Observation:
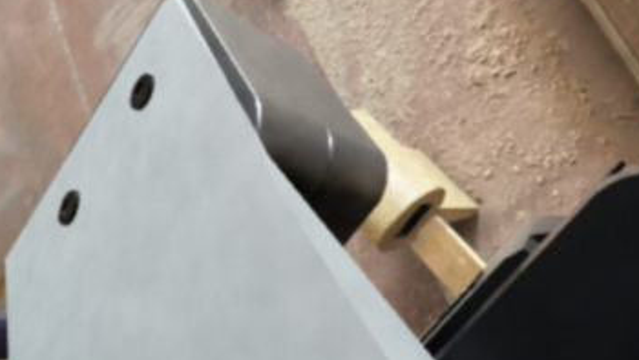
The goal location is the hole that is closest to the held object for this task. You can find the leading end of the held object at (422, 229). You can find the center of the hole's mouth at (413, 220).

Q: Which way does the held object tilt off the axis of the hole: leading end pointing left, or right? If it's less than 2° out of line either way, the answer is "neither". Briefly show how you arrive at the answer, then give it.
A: Leading end at (422, 229)
20 mm back along its center line: (468, 276)
If it were straight, that would be at (468, 276)
The difference has a component of 0.1 px left
At about 3.4 px/mm, that's 0.1 / 3.4 = 0.0 mm
Its back end leans asin(0.0 / 20) = 0° that way
Answer: neither
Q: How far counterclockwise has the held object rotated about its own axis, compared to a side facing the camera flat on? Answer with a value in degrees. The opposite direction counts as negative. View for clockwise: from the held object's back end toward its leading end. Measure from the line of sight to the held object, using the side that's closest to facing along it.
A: +12
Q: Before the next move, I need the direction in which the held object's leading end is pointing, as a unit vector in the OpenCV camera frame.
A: [-0.67, -0.66, 0.34]
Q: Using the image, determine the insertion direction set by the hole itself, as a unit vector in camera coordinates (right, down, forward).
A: [-0.68, -0.66, 0.34]
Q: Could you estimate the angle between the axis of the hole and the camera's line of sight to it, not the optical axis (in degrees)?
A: 74
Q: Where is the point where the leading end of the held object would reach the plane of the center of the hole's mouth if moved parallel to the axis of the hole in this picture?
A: (413, 219)
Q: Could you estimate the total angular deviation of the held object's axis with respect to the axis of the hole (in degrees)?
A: 0
